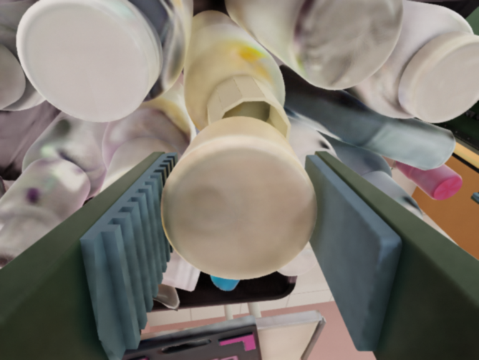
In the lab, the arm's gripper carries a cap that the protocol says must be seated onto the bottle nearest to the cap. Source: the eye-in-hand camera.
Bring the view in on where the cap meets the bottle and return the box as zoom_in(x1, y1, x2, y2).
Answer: zoom_in(90, 50, 320, 280)
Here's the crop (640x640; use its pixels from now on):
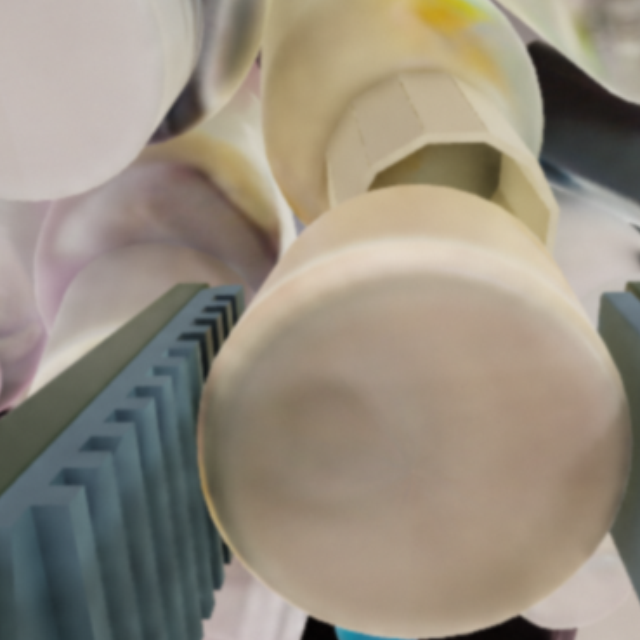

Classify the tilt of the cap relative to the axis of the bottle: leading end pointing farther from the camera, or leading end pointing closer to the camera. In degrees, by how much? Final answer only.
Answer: Farther, 17 degrees

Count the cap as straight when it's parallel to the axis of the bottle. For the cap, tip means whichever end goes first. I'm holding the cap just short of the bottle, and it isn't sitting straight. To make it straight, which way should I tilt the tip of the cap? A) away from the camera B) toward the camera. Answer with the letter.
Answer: B

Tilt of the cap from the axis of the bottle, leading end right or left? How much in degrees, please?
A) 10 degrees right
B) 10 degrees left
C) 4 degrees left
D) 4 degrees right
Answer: D

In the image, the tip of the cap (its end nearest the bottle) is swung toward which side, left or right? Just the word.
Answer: right
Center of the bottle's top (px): (450, 241)
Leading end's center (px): (417, 343)
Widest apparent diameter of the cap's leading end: 313 px
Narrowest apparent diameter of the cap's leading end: 295 px
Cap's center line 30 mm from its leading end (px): (419, 458)
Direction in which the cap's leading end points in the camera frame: [-0.01, -0.36, 0.93]
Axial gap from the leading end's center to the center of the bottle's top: 22.4 mm
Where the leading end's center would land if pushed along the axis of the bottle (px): (393, 258)
